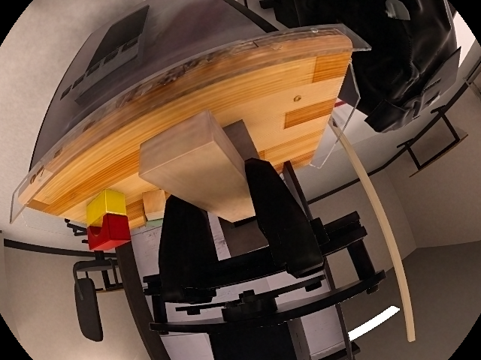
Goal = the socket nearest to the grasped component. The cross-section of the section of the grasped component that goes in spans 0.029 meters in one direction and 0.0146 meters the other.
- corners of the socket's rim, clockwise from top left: (224, 209), (262, 193), (270, 214), (231, 229)
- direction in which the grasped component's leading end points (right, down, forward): [0.30, 0.34, 0.89]
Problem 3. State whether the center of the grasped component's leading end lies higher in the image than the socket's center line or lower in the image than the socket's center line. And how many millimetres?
higher, 2.5 mm
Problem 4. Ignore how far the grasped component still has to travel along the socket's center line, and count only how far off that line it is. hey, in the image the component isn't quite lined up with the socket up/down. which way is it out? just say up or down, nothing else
up
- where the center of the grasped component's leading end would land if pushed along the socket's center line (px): (248, 208)
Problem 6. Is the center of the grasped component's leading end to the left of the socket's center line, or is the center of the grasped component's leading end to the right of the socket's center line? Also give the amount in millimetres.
right, 1.6 mm
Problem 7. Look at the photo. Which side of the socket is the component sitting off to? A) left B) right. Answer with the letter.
B
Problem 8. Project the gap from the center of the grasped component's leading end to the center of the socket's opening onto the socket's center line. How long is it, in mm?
Unclear from nearly end-on: probably 0 to 8 mm. A side view would help.
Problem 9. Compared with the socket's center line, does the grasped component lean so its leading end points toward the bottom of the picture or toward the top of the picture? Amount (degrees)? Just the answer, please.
down, 3°
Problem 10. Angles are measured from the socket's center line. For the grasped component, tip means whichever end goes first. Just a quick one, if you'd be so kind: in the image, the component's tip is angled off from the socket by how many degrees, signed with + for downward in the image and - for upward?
+3°
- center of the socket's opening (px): (246, 211)
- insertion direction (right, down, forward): [0.23, 0.29, 0.93]
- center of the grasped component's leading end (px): (248, 207)
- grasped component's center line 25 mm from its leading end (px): (237, 199)
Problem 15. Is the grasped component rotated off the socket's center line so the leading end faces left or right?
right
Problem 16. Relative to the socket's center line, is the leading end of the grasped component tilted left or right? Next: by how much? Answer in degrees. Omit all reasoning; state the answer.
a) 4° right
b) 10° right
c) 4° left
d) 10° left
a
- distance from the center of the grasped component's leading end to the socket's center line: 3.0 mm
